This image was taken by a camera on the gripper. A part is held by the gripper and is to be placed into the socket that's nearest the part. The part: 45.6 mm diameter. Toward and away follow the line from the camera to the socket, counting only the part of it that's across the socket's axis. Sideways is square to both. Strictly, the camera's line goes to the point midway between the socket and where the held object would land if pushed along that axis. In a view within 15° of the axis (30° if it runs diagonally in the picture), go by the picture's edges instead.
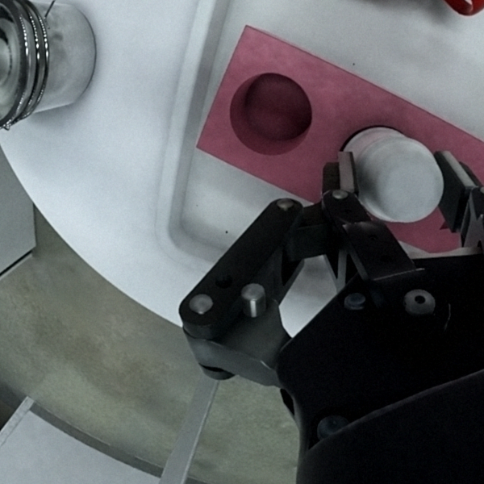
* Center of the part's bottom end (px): (379, 167)
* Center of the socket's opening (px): (377, 165)
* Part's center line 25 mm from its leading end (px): (387, 173)
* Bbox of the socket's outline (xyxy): [336, 125, 417, 203]
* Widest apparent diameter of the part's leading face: 80 px
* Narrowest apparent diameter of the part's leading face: 78 px
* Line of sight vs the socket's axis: 19°
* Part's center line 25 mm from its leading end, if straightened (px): (385, 183)
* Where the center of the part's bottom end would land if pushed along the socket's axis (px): (378, 164)
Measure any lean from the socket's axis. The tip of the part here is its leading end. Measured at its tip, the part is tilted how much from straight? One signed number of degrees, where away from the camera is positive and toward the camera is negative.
+10°
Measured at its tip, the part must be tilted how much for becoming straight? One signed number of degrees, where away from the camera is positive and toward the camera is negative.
-10°
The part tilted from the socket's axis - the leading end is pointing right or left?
Left
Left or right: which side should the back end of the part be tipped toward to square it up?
Left
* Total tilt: 12°
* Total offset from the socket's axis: 0.8 mm
